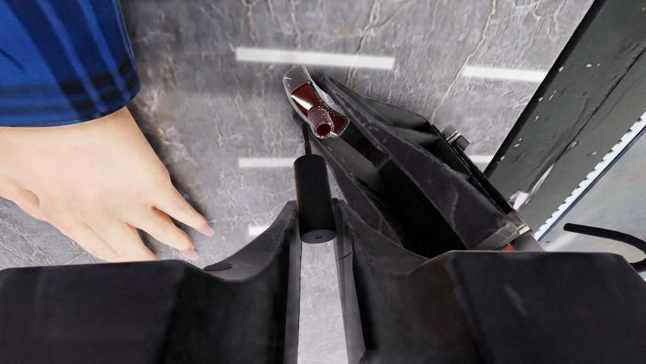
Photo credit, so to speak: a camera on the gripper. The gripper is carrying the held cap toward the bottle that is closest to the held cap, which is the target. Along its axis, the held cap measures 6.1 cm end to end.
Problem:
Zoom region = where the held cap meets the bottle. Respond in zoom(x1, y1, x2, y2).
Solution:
zoom(240, 90, 340, 190)
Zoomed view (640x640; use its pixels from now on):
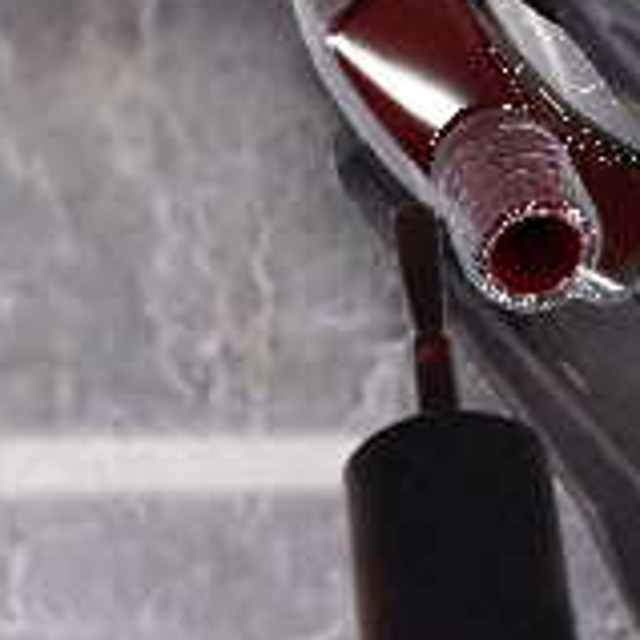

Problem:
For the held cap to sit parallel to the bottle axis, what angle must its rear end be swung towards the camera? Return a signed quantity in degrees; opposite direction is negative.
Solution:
+14

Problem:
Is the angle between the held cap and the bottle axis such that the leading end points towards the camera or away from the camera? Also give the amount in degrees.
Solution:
14° towards

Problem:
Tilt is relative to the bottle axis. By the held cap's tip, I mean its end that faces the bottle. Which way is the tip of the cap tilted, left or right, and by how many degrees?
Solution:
Right, 8 degrees

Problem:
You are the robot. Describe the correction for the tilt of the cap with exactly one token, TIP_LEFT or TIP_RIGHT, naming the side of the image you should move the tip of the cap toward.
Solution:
TIP_LEFT

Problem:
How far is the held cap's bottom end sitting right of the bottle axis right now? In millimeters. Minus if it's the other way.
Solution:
-8

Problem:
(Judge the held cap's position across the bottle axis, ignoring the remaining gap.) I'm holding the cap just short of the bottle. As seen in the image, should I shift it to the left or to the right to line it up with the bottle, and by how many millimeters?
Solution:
To the right, 8 mm

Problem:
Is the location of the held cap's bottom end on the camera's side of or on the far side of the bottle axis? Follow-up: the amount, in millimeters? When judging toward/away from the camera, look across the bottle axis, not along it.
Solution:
9 mm to the camera's side

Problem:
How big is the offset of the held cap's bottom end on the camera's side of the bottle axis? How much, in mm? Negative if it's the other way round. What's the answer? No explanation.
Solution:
+9
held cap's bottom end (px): x=413, y=212
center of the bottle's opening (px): x=536, y=255
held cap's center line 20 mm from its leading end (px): x=438, y=416
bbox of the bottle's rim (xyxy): [492, 216, 579, 293]
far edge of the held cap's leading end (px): x=420, y=227
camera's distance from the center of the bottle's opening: 16.6 cm
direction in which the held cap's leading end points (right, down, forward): [-0.12, -0.85, 0.52]
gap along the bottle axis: 1 mm
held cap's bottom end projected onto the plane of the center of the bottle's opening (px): x=410, y=203
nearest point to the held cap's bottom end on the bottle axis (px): x=539, y=264
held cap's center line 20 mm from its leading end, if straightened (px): x=457, y=359
